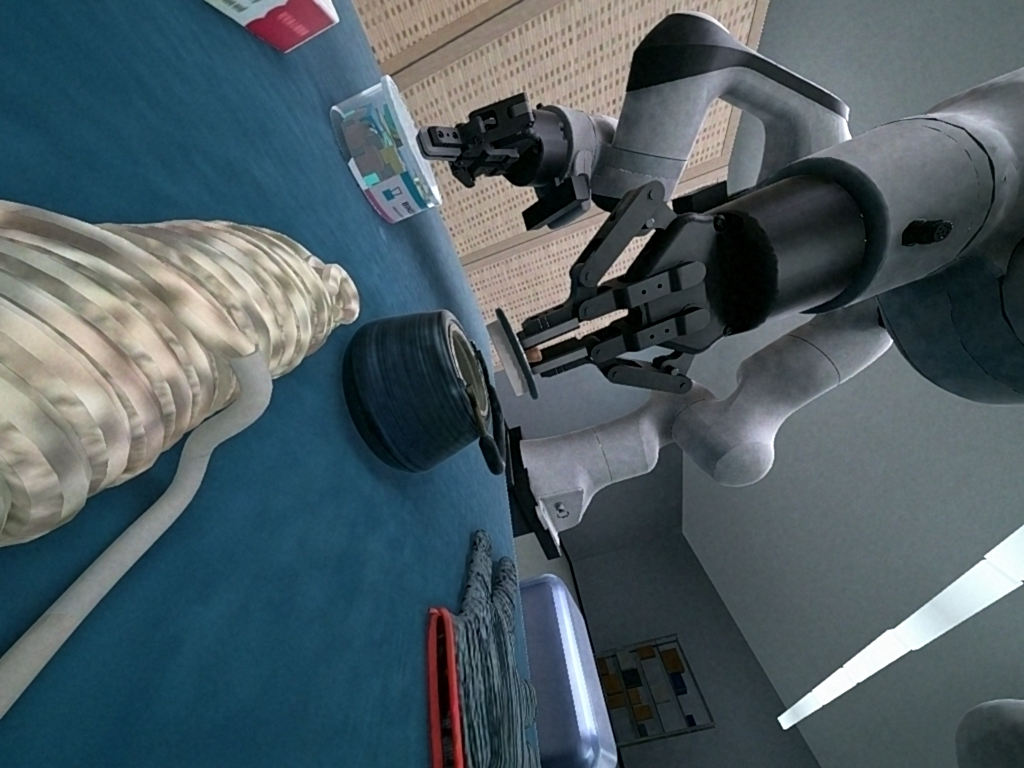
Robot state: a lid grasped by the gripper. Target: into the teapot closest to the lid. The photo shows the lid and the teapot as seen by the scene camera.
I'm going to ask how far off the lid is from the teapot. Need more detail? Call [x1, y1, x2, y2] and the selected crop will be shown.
[410, 250, 570, 410]
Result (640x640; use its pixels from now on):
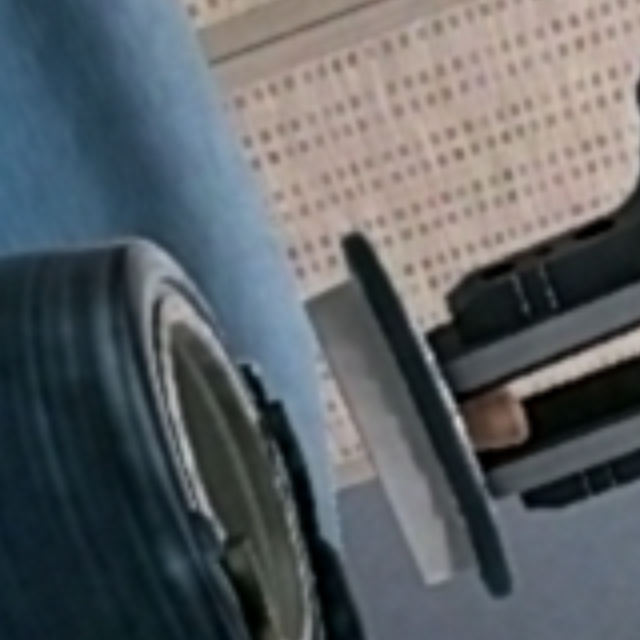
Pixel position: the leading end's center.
(363, 445)
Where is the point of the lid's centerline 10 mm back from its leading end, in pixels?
(422, 420)
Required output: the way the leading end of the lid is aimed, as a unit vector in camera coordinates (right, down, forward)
[-0.92, 0.40, 0.00]
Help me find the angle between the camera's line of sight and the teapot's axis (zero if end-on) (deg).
78
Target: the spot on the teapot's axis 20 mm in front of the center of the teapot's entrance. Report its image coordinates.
(364, 437)
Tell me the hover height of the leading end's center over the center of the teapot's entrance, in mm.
19.0
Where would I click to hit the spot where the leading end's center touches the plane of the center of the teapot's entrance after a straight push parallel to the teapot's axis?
(250, 484)
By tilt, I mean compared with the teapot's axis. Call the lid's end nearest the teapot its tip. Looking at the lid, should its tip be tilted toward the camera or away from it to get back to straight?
away
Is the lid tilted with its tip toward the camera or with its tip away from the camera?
It's tilted 6° with its tip toward the camera.
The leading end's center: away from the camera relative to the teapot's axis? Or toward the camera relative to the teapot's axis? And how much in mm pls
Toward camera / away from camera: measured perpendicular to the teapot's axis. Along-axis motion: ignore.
Unclear from this view: somewhere between 4.0 mm toward and 9.0 mm away. I'd look again from closer, or from another side.
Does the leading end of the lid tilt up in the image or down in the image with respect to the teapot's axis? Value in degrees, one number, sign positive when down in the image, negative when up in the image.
4
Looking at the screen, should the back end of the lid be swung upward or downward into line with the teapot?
downward
